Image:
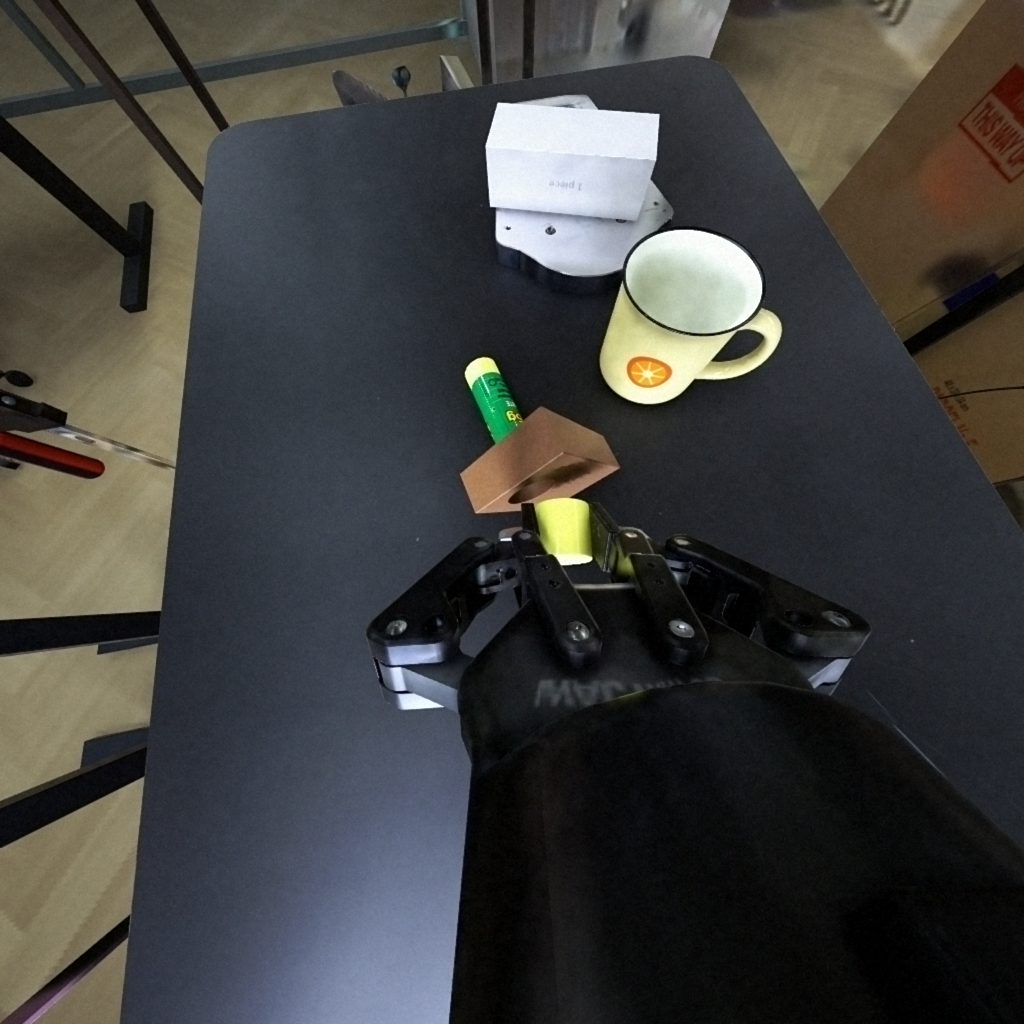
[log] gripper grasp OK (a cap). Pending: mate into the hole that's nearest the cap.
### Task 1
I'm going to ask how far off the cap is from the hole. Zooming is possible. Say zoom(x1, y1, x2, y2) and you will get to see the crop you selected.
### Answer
zoom(480, 400, 680, 600)
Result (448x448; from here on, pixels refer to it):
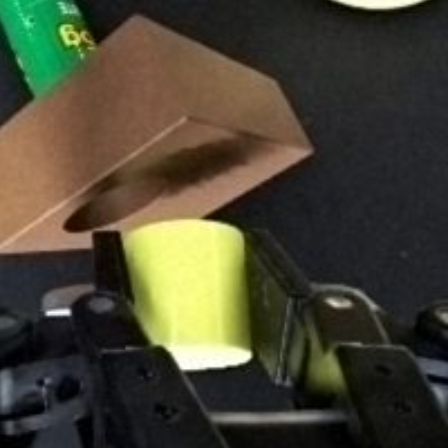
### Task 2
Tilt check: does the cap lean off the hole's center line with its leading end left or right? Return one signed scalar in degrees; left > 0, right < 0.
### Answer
-21
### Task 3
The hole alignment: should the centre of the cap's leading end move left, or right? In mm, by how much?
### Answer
Left, 11.7 mm
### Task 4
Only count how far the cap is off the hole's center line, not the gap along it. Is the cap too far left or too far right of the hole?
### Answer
right
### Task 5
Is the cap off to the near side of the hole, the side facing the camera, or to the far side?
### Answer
near
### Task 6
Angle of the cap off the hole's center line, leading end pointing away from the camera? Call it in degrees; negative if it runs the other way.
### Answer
8
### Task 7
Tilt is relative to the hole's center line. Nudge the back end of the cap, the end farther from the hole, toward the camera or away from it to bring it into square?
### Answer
Away from it
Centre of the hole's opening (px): (115, 206)
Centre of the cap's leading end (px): (181, 241)
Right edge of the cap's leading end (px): (243, 236)
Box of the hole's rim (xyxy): [62, 177, 167, 233]
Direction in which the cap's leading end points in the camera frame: [0.00, -0.95, 0.31]
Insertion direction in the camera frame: [-0.38, -0.89, 0.24]
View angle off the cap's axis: 71°
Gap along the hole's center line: 19.0 mm
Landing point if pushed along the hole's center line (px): (149, 175)
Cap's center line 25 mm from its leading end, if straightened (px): (225, 333)
